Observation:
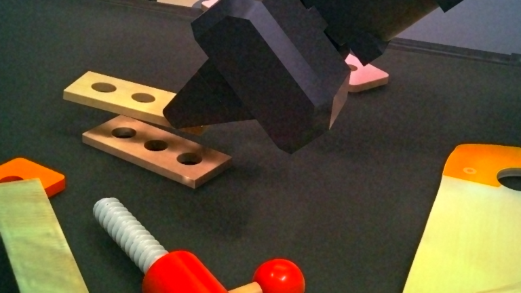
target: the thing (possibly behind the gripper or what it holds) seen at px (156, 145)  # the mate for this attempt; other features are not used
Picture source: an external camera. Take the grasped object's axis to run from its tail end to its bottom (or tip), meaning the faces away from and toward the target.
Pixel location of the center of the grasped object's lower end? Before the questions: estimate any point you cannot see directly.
(142, 106)

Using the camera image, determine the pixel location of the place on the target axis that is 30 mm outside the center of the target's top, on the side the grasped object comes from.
(156, 88)

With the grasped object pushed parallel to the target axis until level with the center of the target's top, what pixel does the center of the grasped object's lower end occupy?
(142, 135)

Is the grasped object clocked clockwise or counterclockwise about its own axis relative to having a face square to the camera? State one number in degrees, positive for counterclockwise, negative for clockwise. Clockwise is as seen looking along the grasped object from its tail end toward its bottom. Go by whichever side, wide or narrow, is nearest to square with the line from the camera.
-19

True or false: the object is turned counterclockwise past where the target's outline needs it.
True

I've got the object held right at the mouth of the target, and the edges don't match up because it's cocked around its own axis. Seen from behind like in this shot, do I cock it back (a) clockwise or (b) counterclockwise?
a

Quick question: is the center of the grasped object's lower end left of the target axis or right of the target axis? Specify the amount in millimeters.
left, 7.0 mm

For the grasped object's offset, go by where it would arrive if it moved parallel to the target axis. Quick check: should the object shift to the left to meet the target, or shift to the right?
It should shift to the right.

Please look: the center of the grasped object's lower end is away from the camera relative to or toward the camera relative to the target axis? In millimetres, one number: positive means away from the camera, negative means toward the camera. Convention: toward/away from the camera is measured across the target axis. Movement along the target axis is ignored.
10.5

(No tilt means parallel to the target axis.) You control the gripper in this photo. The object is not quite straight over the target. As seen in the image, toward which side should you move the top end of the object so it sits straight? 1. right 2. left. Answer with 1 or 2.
2

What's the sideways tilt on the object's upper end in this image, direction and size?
Right, 6°
